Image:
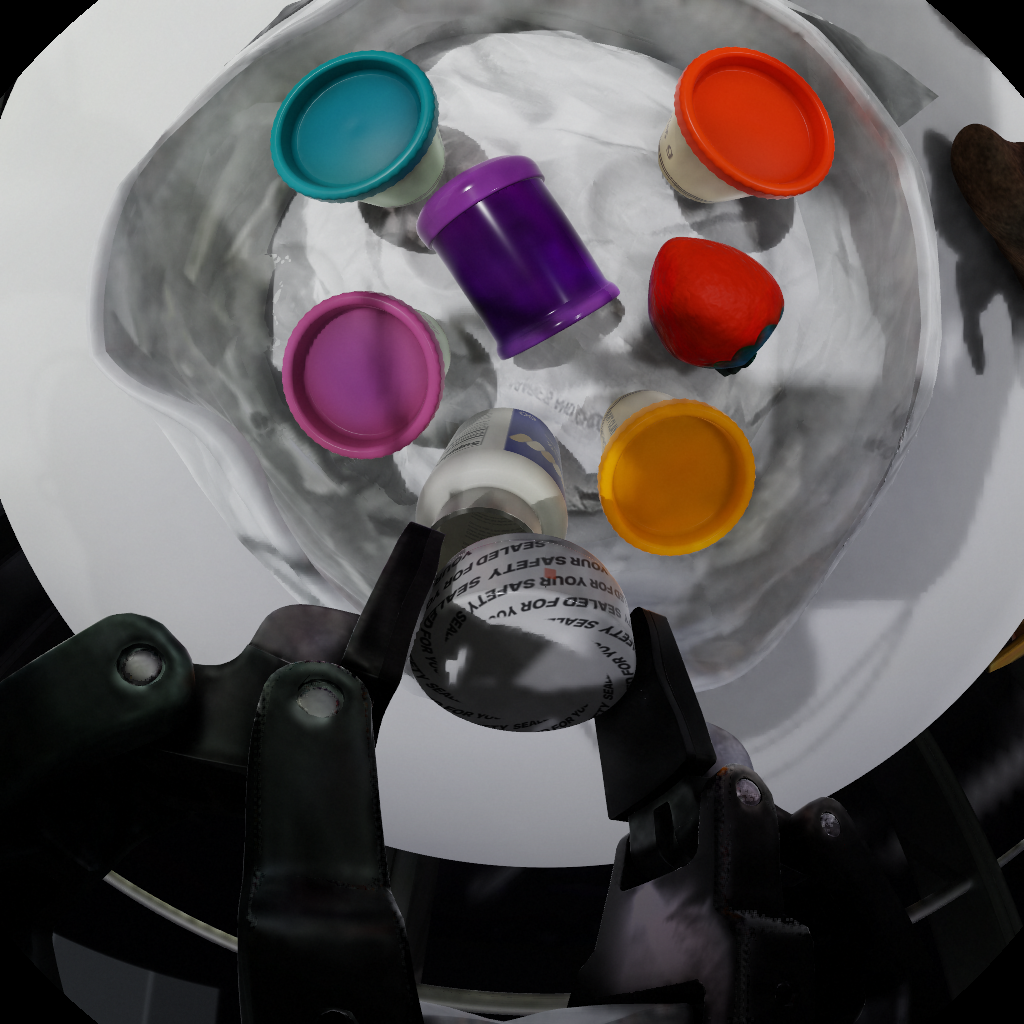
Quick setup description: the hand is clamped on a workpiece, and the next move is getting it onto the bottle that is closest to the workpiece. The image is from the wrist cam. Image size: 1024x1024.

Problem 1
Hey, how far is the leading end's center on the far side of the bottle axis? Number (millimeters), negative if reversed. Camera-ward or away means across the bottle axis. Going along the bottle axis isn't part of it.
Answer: -8.6
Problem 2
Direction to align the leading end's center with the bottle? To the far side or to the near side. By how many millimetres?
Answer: 8.6 mm to the far side
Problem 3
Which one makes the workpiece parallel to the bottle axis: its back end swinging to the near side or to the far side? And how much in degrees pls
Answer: 5° to the near side
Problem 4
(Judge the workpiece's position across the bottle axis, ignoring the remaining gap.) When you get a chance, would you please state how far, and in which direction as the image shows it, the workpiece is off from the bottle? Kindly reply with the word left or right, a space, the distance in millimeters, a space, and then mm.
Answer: right 11.0 mm
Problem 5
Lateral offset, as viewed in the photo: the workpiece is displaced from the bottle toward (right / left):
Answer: Right
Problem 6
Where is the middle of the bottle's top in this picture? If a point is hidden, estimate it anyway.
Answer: (482, 564)
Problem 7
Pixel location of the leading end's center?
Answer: (525, 607)
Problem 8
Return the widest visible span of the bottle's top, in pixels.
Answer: 126
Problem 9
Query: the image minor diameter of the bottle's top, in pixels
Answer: 105
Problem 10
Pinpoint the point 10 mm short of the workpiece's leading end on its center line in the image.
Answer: (523, 645)
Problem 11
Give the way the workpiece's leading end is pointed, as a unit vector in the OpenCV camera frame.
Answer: [0.06, -0.52, 0.85]
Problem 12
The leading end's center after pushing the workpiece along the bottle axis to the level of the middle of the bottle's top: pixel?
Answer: (528, 541)
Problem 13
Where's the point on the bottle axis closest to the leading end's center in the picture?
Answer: (468, 632)
